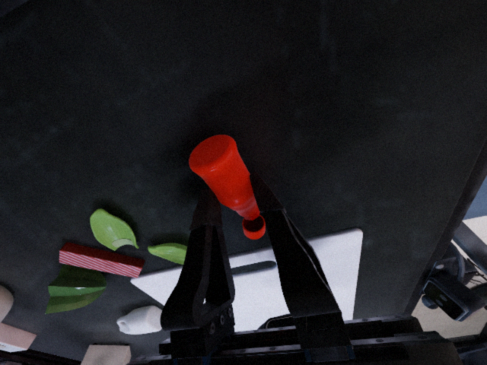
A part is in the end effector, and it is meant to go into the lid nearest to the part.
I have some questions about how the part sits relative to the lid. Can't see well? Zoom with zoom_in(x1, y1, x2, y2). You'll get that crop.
zoom_in(190, 160, 300, 270)
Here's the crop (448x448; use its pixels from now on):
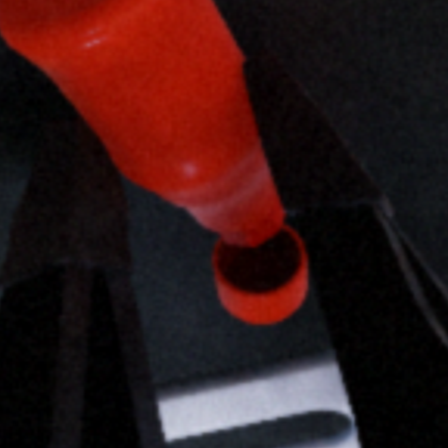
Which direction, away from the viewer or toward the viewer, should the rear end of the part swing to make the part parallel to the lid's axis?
away
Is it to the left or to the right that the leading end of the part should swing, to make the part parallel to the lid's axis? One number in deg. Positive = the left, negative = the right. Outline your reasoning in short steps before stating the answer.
Leading end at (251, 213)
50 mm back along its center line: (145, 56)
If it were straight, that would be at (229, 26)
The difference has a component of 87.1 px to the left
At about 6.25 px/mm, that's 87.1 / 6.25 = 13.9 mm
Its rear end leans asin(13.9 / 50) = 16° that way, so its leading end points to the right
Final answer: 16
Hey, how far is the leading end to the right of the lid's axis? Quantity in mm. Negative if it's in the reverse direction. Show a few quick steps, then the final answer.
Leading end at (251, 213), lid at (258, 255)
Gap along the axis ≈ 13.3 mm
Pushed straight in, it lands at (255, 250)
Its miss has a component of 3.0 px to the left
Scale that way ≈ 4.63 px/mm
Offset = 3.0 / 4.63 = 0.6 mm
Final answer: -0.6
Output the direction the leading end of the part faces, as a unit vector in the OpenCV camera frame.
[0.37, 0.61, 0.70]
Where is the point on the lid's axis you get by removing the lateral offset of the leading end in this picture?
(254, 219)
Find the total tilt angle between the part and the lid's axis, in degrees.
16
